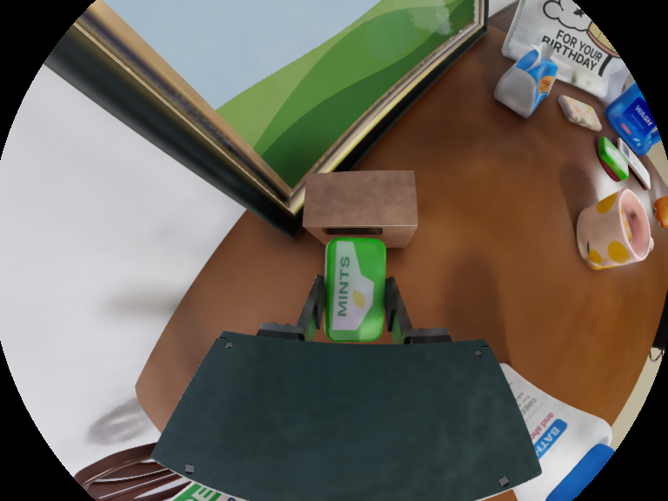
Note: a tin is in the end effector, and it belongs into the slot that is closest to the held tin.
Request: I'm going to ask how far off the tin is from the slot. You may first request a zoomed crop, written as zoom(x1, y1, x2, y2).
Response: zoom(250, 180, 460, 390)
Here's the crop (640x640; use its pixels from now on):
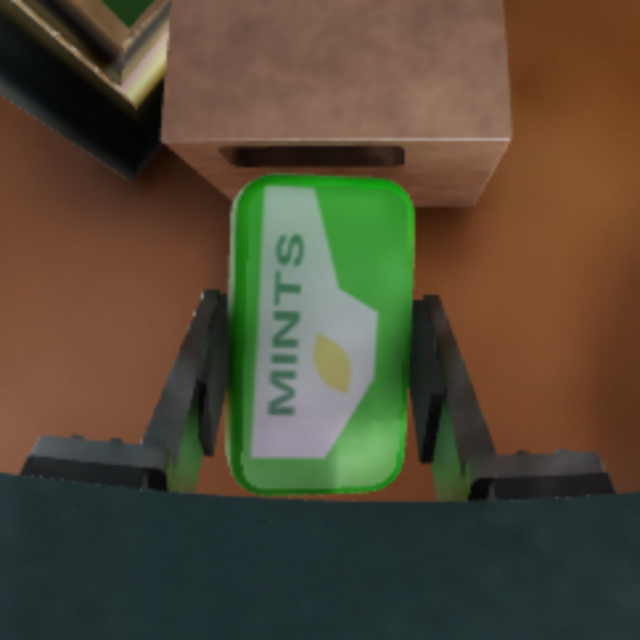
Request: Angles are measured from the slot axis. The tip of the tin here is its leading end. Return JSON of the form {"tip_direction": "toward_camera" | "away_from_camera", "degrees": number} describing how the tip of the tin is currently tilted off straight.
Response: {"tip_direction": "toward_camera", "degrees": 7}
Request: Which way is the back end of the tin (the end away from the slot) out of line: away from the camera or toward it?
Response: Away from the camera
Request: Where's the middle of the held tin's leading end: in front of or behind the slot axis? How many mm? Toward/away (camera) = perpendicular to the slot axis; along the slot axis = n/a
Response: Can't tell exactly from this view: somewhere between 7.0 mm in front and 7.0 mm behind. I'd look again from closer, or from another side.
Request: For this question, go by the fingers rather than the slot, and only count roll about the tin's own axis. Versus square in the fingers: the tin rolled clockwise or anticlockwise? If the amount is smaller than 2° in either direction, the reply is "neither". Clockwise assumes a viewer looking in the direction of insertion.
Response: clockwise
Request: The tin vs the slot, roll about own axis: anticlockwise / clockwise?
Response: clockwise
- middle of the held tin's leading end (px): (322, 178)
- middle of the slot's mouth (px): (313, 156)
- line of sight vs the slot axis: 76°
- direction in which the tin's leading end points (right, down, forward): [0.03, -1.00, 0.04]
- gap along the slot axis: 6.3 mm
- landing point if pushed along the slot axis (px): (323, 156)
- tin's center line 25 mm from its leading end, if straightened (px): (320, 267)
